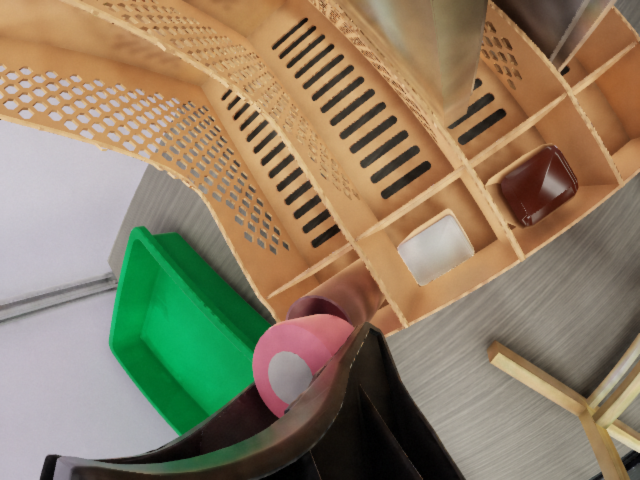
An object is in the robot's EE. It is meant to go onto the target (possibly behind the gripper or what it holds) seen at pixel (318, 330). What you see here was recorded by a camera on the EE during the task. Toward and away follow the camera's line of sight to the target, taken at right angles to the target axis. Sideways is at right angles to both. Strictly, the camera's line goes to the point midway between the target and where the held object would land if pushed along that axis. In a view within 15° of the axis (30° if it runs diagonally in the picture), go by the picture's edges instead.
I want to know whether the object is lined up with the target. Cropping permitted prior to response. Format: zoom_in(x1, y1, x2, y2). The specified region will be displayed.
zoom_in(270, 210, 500, 440)
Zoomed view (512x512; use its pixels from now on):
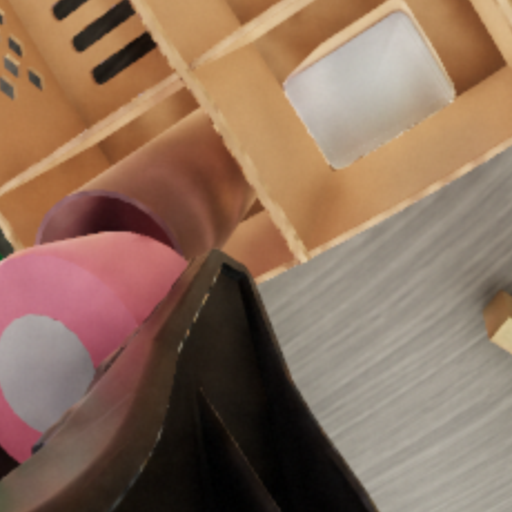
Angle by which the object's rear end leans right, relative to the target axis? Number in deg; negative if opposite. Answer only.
-15
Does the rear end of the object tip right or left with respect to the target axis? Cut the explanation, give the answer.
Left
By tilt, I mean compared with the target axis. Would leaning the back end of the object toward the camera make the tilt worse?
Yes
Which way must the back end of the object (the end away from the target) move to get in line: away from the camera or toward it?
Away from the camera
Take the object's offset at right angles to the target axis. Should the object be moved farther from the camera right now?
Yes
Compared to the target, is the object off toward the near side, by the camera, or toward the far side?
Toward the near side, 11.9 mm.
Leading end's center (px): (124, 341)
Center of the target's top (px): (107, 268)
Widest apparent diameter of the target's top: 166 px
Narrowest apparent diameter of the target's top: 138 px
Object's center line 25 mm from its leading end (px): (44, 376)
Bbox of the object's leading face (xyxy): [37, 231, 227, 442]
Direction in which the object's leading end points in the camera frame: [0.55, 0.08, 0.83]
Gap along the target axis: 32.8 mm
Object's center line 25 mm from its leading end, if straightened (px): (66, 409)
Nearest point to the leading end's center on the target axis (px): (43, 328)
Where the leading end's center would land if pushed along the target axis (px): (176, 275)
